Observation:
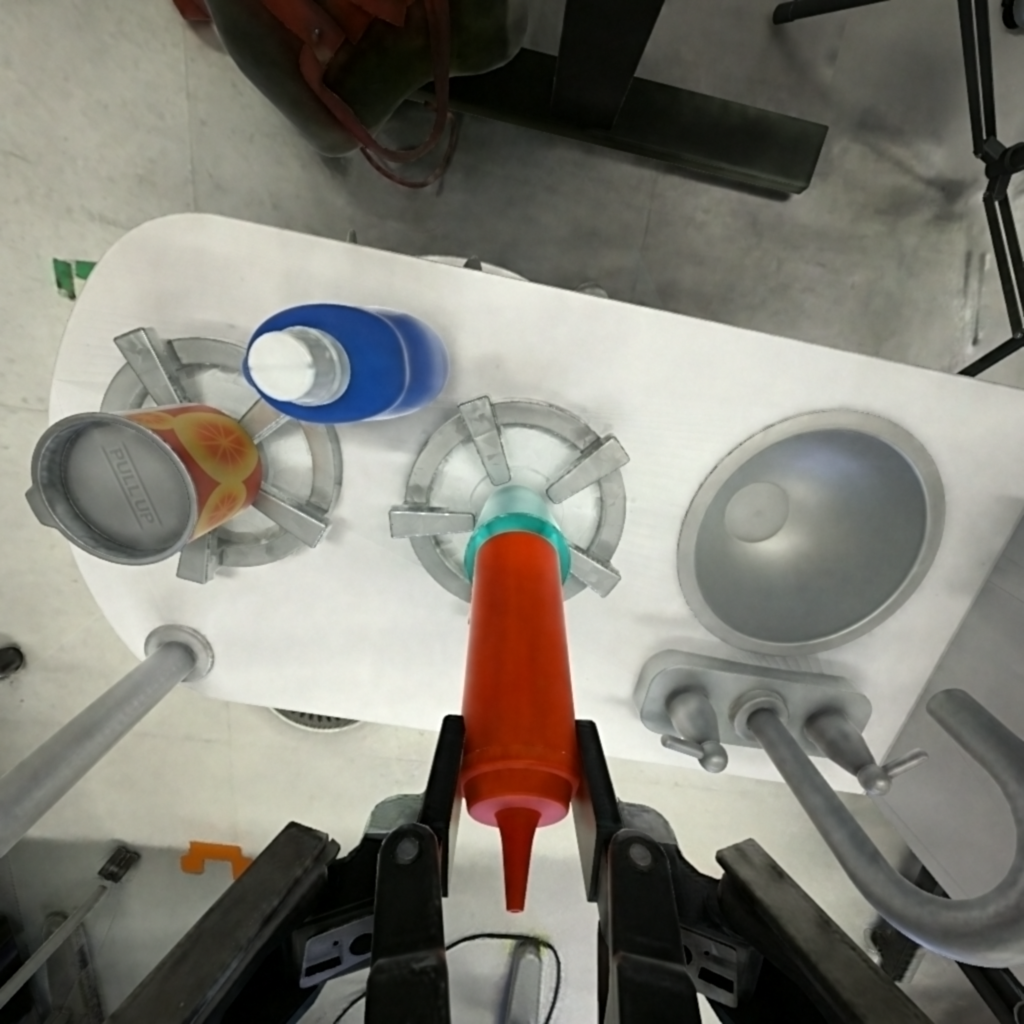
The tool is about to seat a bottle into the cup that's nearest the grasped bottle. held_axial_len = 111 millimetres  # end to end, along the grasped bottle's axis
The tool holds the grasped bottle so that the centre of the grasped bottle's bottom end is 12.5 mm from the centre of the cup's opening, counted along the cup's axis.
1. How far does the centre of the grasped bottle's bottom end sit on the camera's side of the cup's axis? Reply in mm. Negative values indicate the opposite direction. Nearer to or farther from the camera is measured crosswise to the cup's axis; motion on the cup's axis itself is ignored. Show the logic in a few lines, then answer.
Leading end at x=517, y=561, cup at x=517, y=563
Gap along the axis ≈ 12.5 mm
Pushed straight in, it lands at x=516, y=549
Its miss has a component of 13.8 px closer to the camera
Scale that way ≈ 2.08 px/mm
Offset = 13.8 / 2.08 = 6.6 mm
Answer: +6.6
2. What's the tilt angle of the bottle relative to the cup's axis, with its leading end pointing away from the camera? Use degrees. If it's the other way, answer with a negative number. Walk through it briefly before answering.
Leading end at x=517, y=561
50 mm back along its center line: x=517, y=670
If it were straight, that would be at x=520, y=627
The difference has a component of 50.2 px farther from the camera
At about 2.67 px/mm, that's 50.2 / 2.67 = 18.8 mm
Its rear end leans asin(18.8 / 50) = 22° that way, so its leading end points closer to the camera
Answer: -22
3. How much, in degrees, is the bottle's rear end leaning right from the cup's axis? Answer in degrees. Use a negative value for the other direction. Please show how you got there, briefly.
Leading end at x=517, y=561
50 mm back along its center line: x=517, y=670
If it were straight, that would be at x=520, y=627
The difference has a component of 4.7 px left
At about 3.12 px/mm, that's 4.7 / 3.12 = 1.5 mm
Its rear end leans asin(1.5 / 50) = 2° that way, so its leading end points right
Answer: -2
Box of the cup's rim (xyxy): [466, 514, 568, 608]
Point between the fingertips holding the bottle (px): x=517, y=741
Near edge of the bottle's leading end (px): x=515, y=530
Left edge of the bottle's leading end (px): x=475, y=562
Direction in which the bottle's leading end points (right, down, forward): [0.00, -0.64, 0.76]
